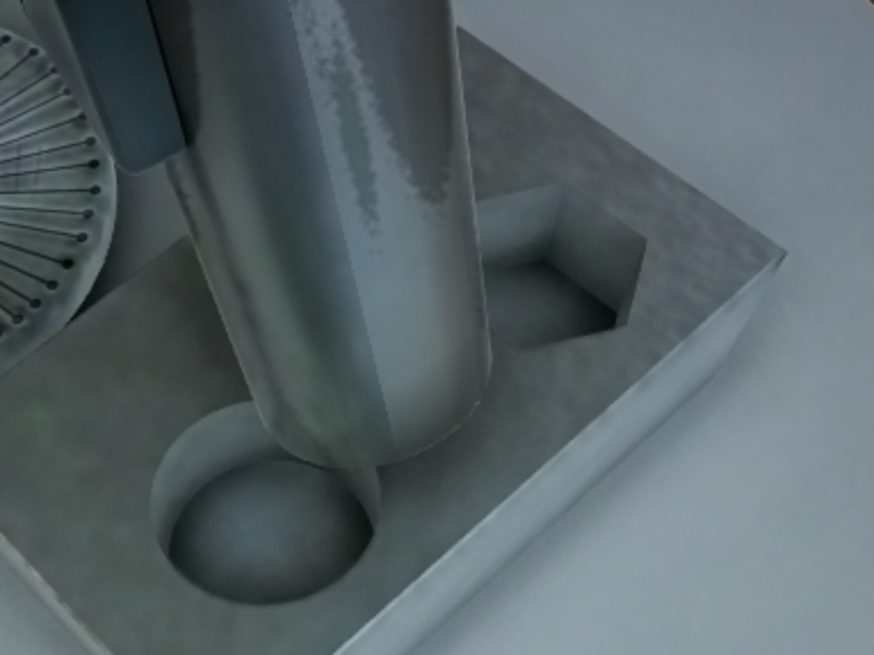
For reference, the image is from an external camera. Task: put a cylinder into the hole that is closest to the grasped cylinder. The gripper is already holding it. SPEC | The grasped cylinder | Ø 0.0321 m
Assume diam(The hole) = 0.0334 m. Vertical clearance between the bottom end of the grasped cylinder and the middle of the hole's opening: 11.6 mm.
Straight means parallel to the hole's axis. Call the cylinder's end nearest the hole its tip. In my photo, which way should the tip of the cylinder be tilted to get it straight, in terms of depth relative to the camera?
Away from the camera
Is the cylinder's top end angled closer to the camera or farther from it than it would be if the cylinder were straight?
It's angled farther from the camera.
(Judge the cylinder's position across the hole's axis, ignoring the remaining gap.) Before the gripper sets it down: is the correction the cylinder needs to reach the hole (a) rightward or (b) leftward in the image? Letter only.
b
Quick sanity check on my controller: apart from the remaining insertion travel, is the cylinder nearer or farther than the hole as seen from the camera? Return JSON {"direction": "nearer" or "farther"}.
{"direction": "farther"}
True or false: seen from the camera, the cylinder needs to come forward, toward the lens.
True
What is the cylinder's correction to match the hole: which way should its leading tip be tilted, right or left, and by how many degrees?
Left, 12 degrees
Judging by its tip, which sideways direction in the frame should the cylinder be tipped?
Left
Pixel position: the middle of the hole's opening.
(264, 498)
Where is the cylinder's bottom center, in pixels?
(372, 379)
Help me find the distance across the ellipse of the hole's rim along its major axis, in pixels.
231
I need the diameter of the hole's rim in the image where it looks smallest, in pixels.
203
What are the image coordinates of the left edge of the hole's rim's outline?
(150, 503)
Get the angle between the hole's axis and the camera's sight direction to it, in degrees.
29
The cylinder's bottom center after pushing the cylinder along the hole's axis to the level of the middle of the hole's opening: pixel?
(369, 425)
